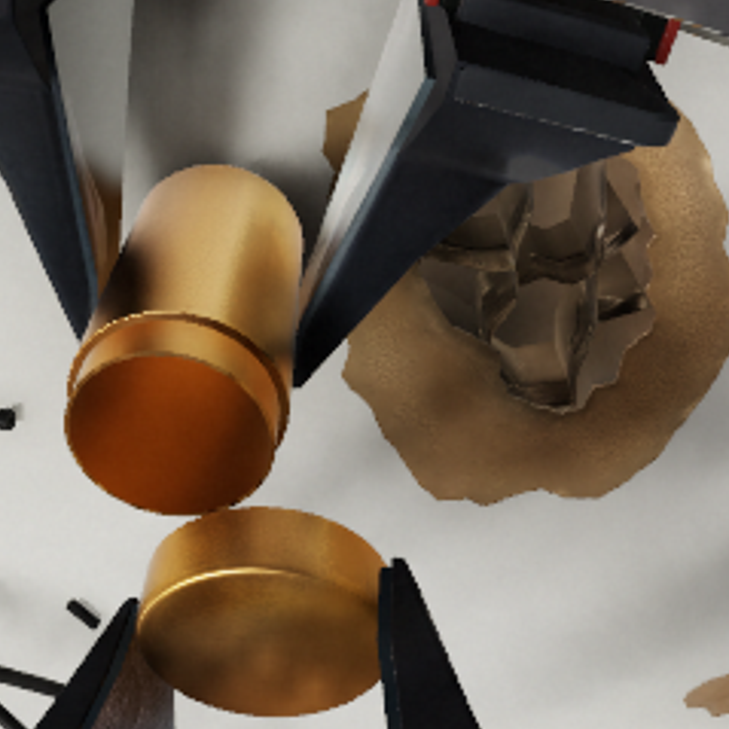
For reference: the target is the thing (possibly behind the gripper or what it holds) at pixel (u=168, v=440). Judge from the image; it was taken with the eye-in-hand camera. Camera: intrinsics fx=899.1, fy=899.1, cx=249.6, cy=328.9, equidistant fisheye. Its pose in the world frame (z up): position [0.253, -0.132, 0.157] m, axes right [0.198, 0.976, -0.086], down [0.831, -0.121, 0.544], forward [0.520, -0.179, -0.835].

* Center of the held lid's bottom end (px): [269, 592]
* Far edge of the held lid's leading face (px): [252, 660]
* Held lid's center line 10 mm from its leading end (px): [263, 651]
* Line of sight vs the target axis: 41 deg
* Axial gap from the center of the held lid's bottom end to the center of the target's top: 16 mm
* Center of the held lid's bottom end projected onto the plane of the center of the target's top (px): [277, 508]

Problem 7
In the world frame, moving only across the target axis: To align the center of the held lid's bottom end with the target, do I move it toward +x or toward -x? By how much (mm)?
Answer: -x, 15 mm

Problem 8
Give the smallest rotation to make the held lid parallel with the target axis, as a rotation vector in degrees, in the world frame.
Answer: [0, -1, 0]

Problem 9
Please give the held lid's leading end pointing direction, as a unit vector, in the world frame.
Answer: [-0.01, 0.00, -1.00]

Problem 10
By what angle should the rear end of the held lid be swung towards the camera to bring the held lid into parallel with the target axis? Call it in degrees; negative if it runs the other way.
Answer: +1

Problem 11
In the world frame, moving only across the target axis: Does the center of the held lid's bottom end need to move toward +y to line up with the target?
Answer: No

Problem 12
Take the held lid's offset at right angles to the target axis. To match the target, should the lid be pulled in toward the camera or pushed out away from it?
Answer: Pulled in

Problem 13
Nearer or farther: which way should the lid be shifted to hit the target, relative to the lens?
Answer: Nearer

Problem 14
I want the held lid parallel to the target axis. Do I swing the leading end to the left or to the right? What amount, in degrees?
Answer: 0 deg
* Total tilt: 1 deg
